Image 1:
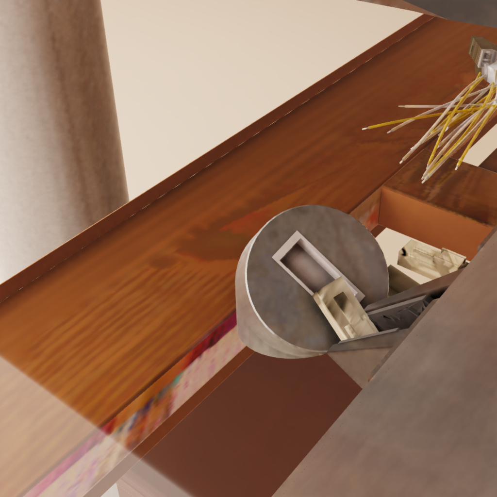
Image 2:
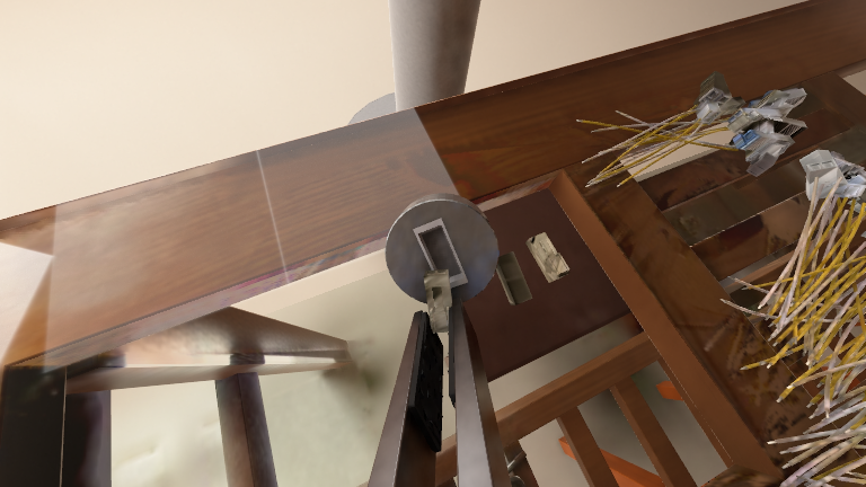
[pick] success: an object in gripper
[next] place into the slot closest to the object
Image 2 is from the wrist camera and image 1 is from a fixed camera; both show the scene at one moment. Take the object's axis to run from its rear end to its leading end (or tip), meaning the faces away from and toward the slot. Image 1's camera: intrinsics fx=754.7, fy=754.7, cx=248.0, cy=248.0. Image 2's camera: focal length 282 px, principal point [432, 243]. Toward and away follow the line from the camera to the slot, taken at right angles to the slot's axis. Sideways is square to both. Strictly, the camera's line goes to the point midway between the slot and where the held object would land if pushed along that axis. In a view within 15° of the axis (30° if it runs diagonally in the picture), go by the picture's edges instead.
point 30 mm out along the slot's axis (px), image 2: [439, 284]
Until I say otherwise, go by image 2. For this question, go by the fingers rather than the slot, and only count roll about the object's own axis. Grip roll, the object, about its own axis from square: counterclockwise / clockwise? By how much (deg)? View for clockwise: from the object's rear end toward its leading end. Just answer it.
15° clockwise
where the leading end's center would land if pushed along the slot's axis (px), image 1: [340, 323]
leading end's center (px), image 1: [345, 321]
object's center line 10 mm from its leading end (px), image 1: [353, 316]
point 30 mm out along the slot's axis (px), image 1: [345, 260]
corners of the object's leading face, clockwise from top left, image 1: [311, 295], [336, 280], [379, 346], [355, 362]
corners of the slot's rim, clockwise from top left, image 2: [417, 233], [441, 224], [463, 277], [441, 285]
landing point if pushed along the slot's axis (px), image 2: [440, 291]
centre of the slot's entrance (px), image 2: [441, 256]
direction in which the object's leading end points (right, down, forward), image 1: [-0.14, 0.27, 0.95]
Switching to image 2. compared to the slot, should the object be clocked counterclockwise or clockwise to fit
counterclockwise
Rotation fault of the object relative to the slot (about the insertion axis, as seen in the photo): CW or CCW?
CW
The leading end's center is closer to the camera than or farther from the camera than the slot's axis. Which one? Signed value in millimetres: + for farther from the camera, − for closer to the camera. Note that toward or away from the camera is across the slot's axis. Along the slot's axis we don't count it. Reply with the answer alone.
18.6
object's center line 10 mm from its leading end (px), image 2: [438, 306]
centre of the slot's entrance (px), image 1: [318, 276]
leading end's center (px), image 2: [440, 297]
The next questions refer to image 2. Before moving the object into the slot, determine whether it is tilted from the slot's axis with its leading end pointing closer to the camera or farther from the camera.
farther
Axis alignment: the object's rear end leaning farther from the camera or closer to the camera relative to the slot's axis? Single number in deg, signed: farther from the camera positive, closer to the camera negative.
-5
